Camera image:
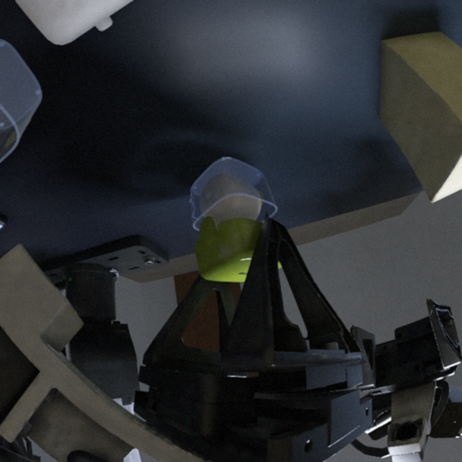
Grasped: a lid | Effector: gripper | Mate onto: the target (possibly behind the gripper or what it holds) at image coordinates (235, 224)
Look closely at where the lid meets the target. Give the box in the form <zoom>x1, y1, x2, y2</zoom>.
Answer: <zoom>170, 190, 270, 290</zoom>
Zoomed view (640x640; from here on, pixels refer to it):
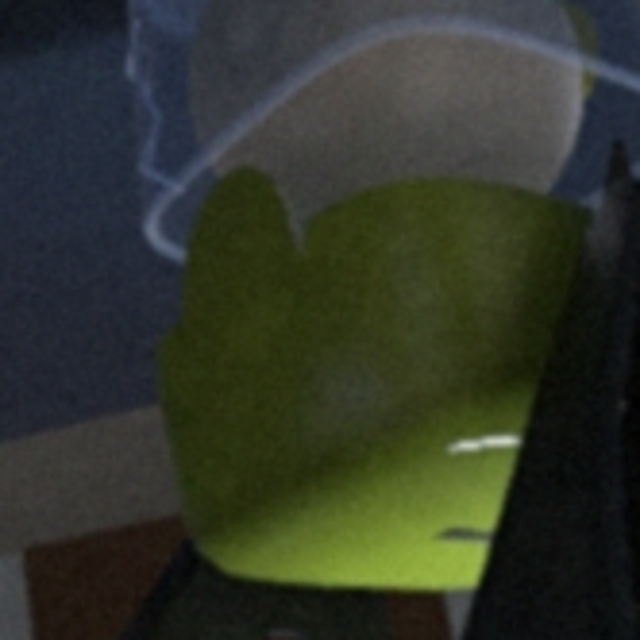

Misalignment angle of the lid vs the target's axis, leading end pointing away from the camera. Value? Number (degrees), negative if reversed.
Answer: 1.6

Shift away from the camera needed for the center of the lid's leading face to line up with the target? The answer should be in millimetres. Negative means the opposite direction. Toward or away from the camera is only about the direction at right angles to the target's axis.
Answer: 3.8

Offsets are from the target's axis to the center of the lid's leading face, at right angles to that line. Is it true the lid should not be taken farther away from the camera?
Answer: No

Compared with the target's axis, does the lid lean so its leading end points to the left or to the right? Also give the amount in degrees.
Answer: right, 1.6°

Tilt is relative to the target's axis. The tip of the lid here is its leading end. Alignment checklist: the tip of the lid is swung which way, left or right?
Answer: right

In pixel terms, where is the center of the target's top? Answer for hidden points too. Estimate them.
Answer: [420, 218]

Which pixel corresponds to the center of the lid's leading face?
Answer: [421, 226]

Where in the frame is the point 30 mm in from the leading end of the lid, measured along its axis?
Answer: [480, 527]

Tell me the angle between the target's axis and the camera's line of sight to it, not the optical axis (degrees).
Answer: 63.8°

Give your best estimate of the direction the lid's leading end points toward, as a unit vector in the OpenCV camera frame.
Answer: [-0.16, -0.88, 0.44]

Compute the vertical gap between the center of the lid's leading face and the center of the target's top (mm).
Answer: 2.8 mm

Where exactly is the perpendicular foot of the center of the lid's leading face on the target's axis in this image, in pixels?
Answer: [426, 243]

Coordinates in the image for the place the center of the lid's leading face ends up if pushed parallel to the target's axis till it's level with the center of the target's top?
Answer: [415, 201]
